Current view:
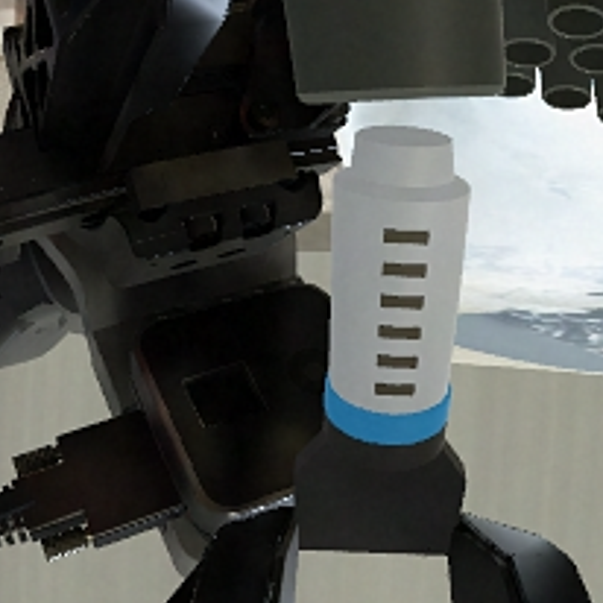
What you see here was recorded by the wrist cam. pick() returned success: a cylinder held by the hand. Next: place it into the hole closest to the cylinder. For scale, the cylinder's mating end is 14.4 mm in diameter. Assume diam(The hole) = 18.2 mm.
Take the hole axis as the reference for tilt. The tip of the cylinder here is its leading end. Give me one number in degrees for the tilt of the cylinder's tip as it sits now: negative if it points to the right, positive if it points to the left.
-7°
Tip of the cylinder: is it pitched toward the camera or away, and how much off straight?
Toward, 8°
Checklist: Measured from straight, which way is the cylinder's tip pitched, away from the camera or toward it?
The tip is pitched 8° toward the camera.
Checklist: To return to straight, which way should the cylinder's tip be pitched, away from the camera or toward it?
The tip should be pitched 8° away from the camera.
